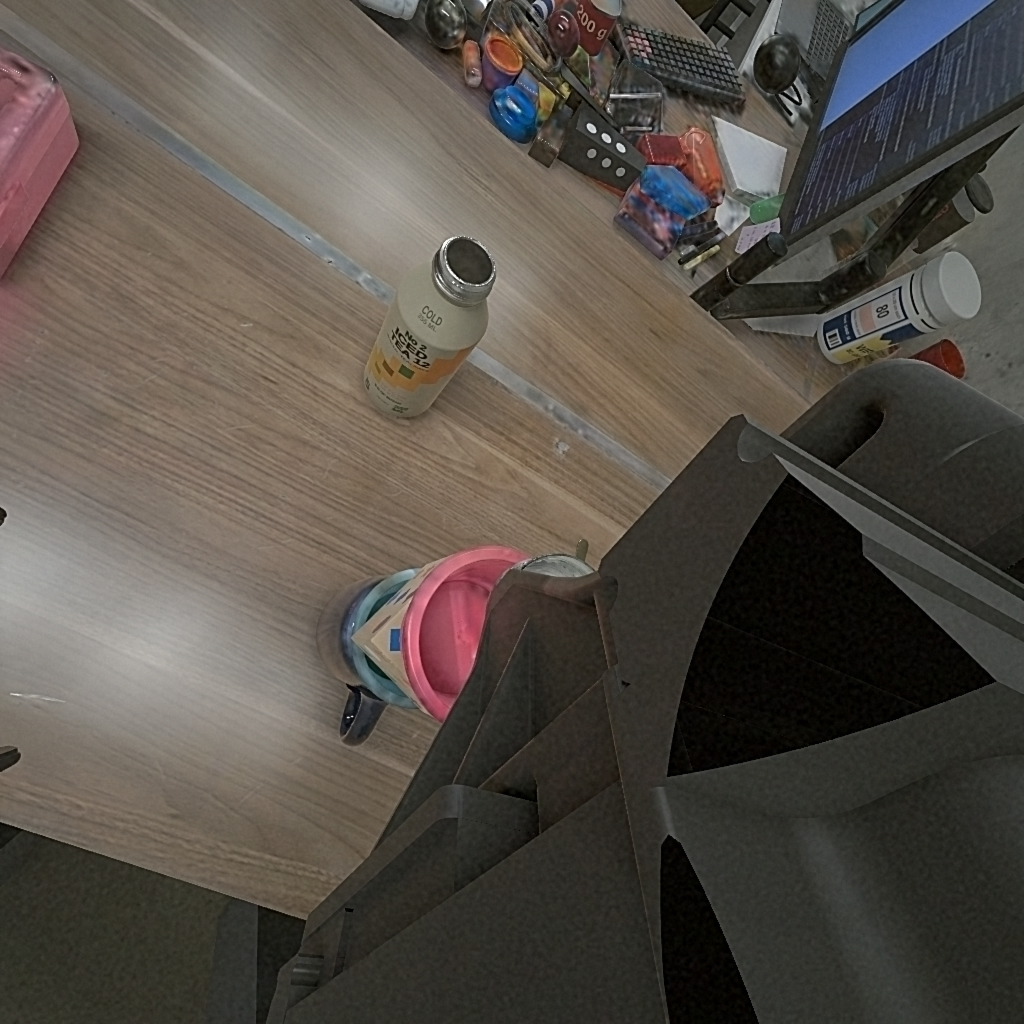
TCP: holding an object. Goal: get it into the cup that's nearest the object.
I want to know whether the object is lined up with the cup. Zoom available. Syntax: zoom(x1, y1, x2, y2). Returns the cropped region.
zoom(350, 420, 680, 750)
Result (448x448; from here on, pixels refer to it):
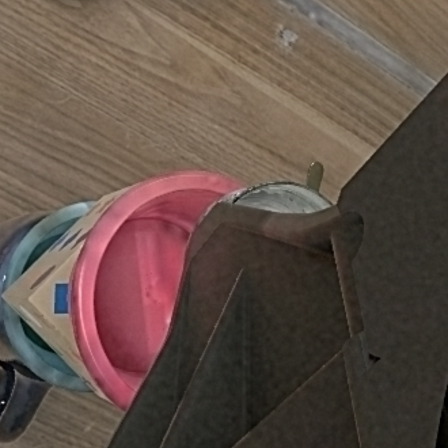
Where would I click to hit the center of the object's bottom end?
(255, 268)
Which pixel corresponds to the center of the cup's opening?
(199, 296)
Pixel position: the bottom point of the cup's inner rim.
(197, 411)
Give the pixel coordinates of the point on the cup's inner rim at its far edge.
(292, 296)
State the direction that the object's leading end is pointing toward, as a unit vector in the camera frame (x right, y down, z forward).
[-0.41, 0.16, 0.90]
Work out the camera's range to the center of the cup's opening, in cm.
20.2 cm
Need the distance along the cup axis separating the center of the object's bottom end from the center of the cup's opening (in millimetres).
38.4
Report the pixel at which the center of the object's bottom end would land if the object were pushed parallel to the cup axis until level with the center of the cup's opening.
(190, 270)
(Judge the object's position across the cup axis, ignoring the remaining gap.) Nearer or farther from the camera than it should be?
nearer
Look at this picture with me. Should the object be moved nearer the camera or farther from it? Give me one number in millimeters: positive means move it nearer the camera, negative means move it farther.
-2.8 mm
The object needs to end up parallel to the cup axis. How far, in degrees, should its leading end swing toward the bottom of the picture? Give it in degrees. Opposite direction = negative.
+2
